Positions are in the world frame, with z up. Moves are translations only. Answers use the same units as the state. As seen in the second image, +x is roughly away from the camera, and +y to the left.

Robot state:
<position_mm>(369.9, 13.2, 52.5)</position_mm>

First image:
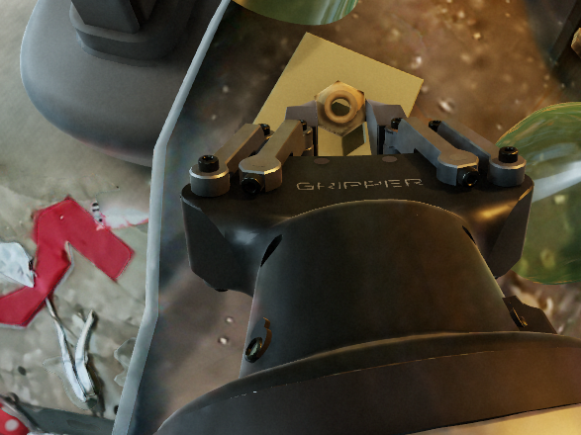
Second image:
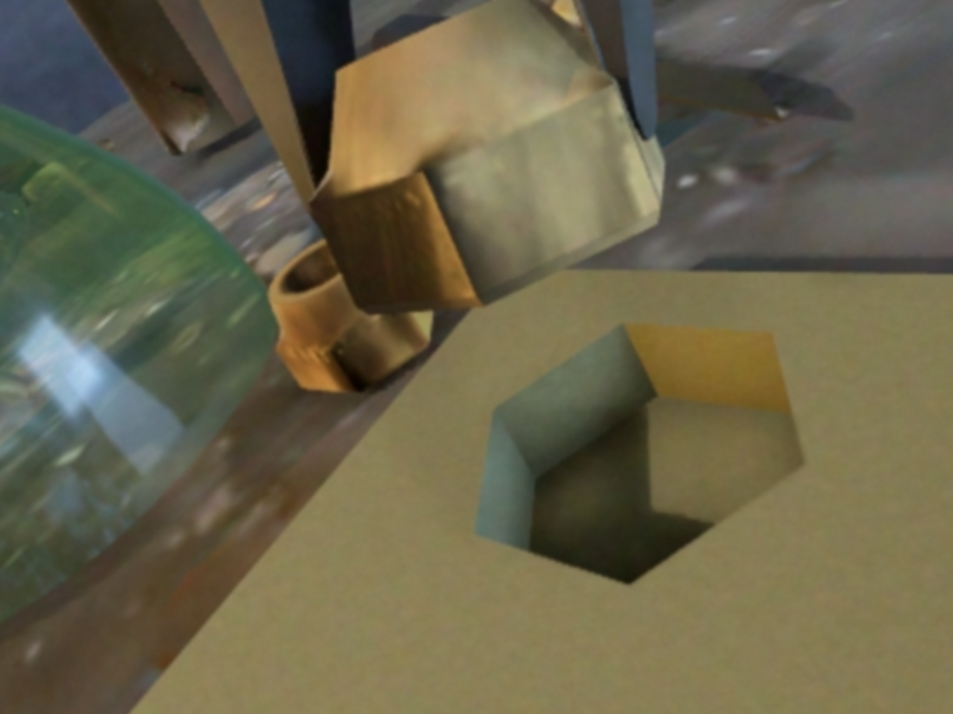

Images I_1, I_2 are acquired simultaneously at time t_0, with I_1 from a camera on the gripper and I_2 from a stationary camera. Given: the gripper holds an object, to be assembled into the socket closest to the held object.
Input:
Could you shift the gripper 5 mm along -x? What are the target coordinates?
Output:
(364.9, 13.2, 52.5)
